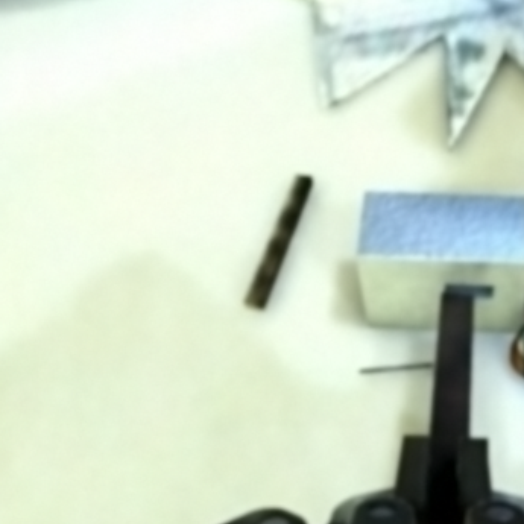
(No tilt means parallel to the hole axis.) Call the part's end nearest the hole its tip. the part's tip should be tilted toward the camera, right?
yes
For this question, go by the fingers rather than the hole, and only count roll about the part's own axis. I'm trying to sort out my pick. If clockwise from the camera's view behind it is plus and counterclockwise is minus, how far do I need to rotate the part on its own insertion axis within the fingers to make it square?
-11°
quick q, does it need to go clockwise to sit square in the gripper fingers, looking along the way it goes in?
no
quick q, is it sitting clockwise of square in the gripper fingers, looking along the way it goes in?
yes
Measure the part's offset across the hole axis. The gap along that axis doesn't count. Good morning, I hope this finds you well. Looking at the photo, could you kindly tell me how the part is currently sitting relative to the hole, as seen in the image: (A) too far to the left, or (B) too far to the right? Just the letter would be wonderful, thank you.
A
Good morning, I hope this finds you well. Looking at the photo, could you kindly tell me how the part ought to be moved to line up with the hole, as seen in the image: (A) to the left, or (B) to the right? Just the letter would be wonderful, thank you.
B
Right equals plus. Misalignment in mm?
-3.6 mm
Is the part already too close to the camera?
Yes
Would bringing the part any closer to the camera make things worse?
Yes
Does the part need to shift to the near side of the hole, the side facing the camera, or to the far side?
far
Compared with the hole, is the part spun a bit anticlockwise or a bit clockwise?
clockwise
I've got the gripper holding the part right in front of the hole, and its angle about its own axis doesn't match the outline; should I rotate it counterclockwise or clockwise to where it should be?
Rotate it 11° counterclockwise.
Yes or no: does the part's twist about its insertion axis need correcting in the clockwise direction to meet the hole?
No
